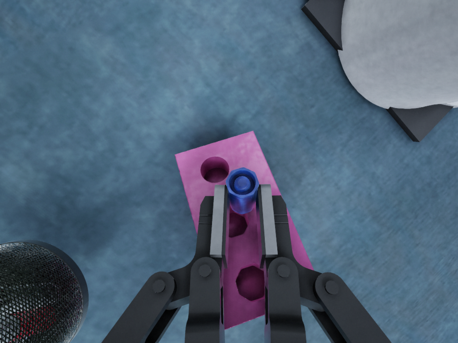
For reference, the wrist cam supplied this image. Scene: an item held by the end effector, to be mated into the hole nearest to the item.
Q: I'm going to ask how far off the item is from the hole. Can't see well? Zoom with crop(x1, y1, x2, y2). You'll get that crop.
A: crop(200, 140, 300, 240)
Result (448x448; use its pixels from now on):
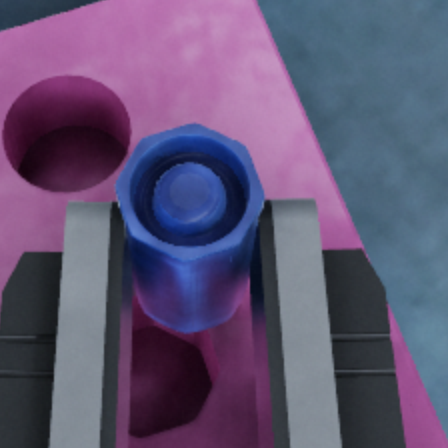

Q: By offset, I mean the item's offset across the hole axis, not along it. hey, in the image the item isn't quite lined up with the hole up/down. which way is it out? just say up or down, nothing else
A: up

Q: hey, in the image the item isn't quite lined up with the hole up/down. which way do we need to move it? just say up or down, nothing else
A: down

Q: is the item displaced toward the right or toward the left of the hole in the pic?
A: toward the right

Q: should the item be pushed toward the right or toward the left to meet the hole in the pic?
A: toward the left

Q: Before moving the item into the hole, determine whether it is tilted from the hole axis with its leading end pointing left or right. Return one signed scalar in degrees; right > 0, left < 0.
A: 1

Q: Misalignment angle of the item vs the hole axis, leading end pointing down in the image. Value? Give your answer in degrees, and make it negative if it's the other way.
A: 1

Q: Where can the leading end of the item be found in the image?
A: [189, 277]

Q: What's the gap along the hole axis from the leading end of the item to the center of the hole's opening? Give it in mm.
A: Hard to tell when looking along the axis: probably 2 to 20 mm. A look from the side would settle it.

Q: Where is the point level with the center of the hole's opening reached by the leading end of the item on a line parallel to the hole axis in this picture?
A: [188, 304]

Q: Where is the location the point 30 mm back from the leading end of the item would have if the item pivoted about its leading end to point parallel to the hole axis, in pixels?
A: [193, 195]

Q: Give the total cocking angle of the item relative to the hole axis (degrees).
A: 1°
